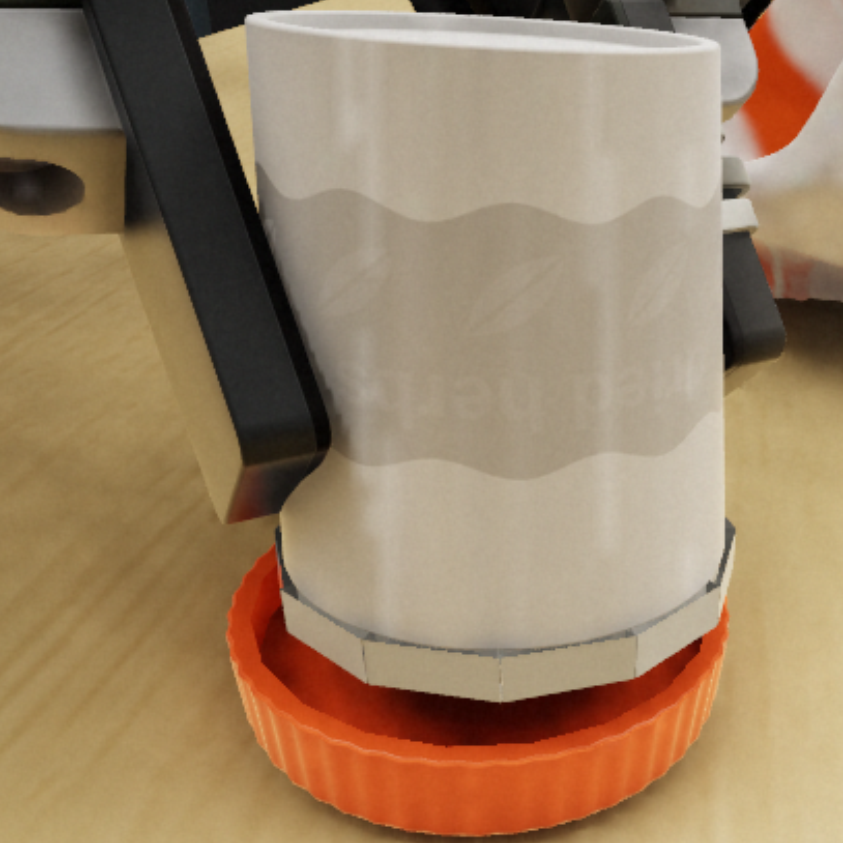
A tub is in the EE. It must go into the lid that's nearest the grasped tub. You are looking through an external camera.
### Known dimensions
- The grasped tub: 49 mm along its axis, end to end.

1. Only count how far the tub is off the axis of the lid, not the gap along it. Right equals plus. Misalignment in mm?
2.5 mm
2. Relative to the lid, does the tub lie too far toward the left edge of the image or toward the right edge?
It lies too far toward the right edge.
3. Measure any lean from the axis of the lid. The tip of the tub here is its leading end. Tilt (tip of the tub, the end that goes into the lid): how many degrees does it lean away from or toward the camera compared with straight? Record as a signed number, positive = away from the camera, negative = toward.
-4°
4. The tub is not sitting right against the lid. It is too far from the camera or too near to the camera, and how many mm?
Too near to the camera, by 2.2 mm.
